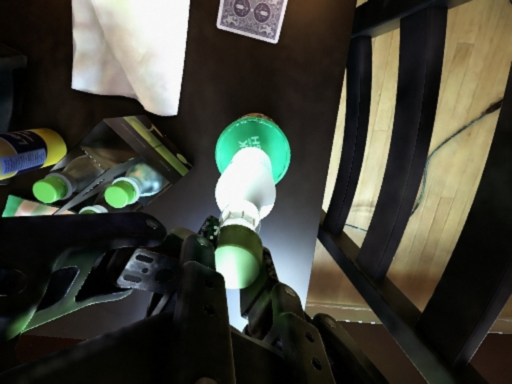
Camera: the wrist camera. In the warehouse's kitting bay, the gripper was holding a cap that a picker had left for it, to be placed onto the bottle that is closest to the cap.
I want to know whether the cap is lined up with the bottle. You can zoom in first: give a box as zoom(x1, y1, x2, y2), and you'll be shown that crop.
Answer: zoom(200, 180, 300, 280)
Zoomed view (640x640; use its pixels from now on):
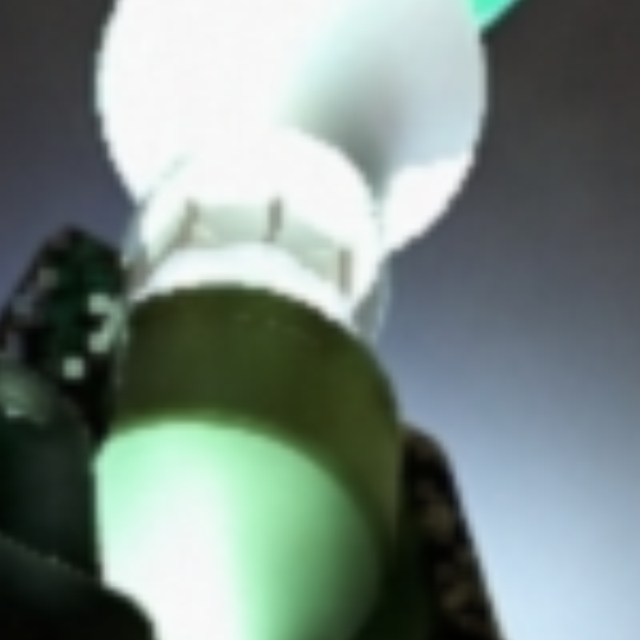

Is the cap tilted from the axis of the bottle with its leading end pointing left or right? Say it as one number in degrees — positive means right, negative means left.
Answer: 0.2

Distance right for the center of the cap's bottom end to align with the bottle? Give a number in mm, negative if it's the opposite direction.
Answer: -1
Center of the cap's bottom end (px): [230, 428]
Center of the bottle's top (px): [238, 356]
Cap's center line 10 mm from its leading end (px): [214, 510]
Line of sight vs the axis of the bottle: 29.8 deg
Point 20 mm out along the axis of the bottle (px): [211, 488]
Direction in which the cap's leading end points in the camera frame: [0.05, -0.42, 0.91]
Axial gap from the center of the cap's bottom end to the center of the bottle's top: 11 mm
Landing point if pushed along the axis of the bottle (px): [244, 358]
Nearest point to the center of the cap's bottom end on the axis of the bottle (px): [224, 425]
